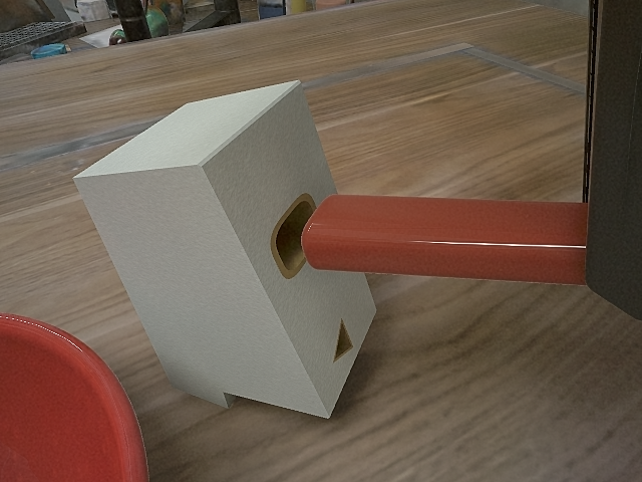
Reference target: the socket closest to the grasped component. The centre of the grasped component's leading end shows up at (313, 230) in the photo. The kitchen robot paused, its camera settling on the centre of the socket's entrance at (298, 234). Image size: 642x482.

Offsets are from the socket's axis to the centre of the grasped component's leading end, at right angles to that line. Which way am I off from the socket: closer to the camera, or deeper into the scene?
Closer to the camera.
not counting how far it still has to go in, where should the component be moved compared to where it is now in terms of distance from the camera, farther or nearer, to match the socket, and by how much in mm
farther, 9.4 mm
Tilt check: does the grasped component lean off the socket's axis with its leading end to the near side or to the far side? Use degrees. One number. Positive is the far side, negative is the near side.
-3
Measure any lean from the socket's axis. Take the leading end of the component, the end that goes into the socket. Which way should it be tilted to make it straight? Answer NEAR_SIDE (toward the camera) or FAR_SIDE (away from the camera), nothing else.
FAR_SIDE
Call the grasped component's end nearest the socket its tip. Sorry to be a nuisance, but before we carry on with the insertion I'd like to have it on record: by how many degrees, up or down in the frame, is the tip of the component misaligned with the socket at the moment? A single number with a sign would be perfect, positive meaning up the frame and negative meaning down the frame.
+3°
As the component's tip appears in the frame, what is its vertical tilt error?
Tip tilted up
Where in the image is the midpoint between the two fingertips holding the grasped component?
(607, 269)
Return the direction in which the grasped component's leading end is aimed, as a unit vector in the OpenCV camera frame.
[-0.89, -0.06, 0.45]
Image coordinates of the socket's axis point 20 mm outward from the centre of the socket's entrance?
(362, 235)
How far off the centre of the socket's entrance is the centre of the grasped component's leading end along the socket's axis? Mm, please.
10.9 mm
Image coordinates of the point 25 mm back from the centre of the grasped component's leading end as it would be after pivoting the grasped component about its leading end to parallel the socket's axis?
(410, 230)
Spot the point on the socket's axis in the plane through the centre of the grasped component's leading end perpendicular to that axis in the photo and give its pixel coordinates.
(332, 235)
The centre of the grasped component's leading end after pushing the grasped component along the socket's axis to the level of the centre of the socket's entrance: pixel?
(278, 230)
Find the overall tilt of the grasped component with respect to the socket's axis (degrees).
4
